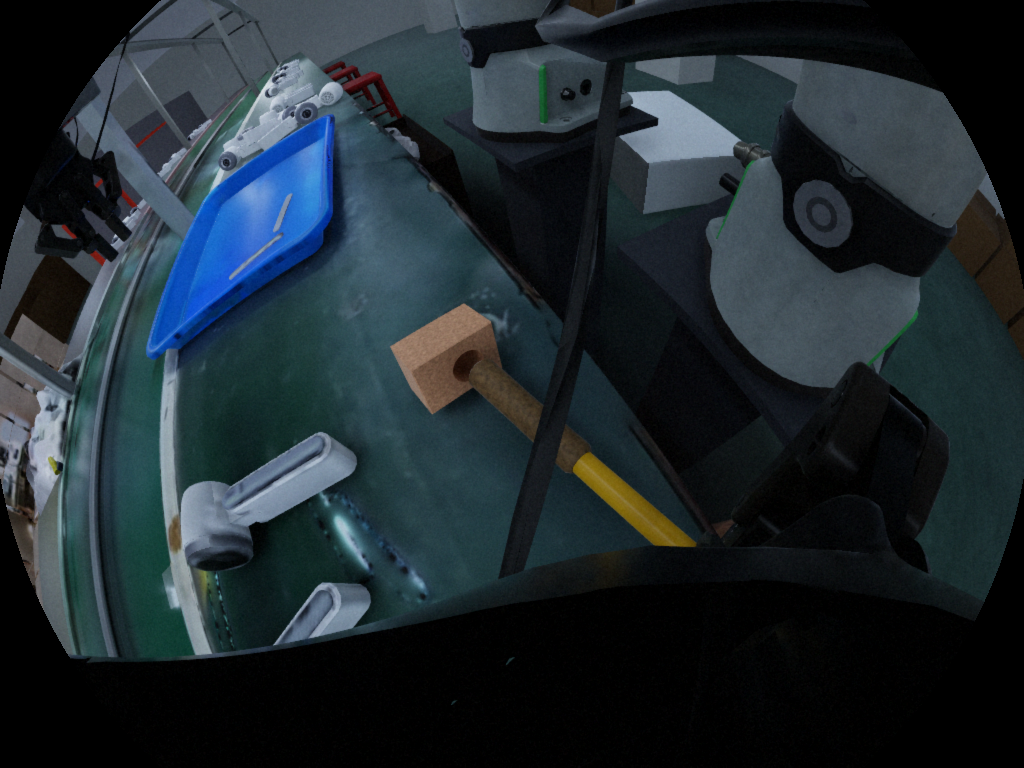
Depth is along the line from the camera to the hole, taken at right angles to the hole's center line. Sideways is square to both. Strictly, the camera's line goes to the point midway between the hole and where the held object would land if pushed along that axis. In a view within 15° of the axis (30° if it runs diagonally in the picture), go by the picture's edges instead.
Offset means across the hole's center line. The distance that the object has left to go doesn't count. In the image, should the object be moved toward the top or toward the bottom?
Bottom
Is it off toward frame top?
Yes
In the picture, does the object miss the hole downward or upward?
It misses upward in the picture.
